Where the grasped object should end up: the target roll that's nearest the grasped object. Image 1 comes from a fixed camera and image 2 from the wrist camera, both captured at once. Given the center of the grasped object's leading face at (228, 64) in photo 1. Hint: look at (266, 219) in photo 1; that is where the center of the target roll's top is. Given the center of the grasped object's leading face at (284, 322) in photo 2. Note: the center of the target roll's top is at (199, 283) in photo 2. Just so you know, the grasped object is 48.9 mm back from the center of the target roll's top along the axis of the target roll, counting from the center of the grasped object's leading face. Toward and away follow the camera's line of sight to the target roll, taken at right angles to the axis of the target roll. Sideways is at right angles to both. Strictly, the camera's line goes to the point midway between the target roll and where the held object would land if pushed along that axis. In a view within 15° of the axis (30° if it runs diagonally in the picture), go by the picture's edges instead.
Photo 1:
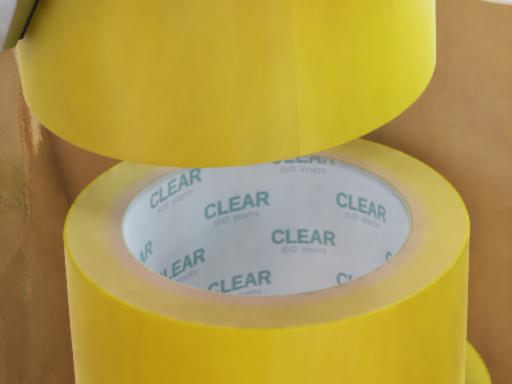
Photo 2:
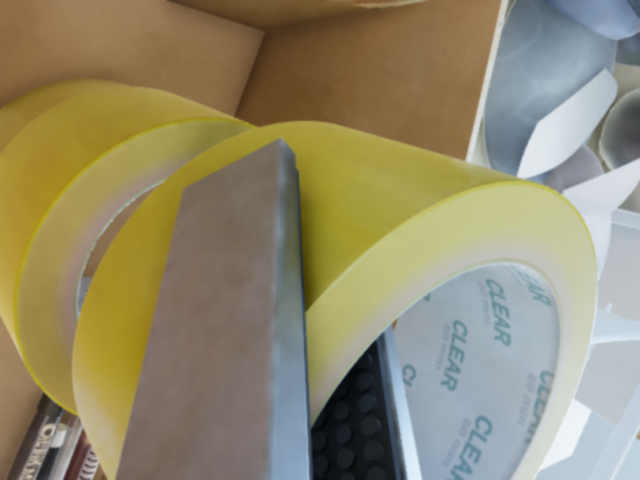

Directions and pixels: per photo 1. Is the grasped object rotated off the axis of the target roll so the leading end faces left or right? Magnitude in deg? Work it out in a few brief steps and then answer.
Leading end at (228, 64)
10 mm back along its center line: (226, 32)
If it were straight, that would be at (227, 31)
The difference has a component of 1.6 px left
At about 3.56 px/mm, that's 1.6 / 3.56 = 0.4 mm
Its back end leans asin(0.4 / 10) = 2° that way, so its leading end points right
=> Right, 2 degrees
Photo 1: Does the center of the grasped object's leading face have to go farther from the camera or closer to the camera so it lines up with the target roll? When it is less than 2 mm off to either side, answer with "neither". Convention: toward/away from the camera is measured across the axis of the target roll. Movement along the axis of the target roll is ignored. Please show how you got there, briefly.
Photo 1: leading end at (228, 64), target roll at (266, 219)
Photo 2: leading end at (284, 322), target roll at (199, 283)
Let g be the gap along the axis, d the offset away from photo 1's camera, and s the offset to the right in photo 1
s ≈ -9.5 mm
In photo 1 it looks 44.2 mm out along the axis: 0.87 g + 0.5 d = 44.2
In photo 2 it looks -7.9 mm across the axis (down is positive): -0.87 d + 0.5 s = -7.9
Solving: g = 48.7 mm, d = 3.6 mm
=> Closer
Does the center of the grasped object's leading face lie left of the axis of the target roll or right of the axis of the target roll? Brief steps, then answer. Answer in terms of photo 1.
Leading end at (228, 64), target roll at (266, 219)
Gap along the axis ≈ 48.9 mm
Pushed straight on, it lands at (233, 214)
Its miss has a component of 32.1 px left
Scale that way ≈ 3.39 px/mm
Offset = 32.1 / 3.39 = 9.5 mm
=> Left
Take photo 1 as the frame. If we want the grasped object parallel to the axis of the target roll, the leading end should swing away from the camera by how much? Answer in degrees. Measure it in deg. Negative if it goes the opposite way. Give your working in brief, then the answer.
Leading end at (228, 64)
10 mm back along its center line: (226, 32)
If it were straight, that would be at (227, 31)
The difference has a component of 0.5 px closer to the camera
At about 1.45 px/mm, that's 0.5 / 1.45 = 0.3 mm
Its back end leans asin(0.3 / 10) = 2° that way, so its leading end points farther from the camera
=> -2
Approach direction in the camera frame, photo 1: [0.02, 0.88, 0.48]
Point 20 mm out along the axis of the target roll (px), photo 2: (228, 308)
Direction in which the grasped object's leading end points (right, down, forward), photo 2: [-0.60, -0.33, 0.73]
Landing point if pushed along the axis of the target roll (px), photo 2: (204, 258)
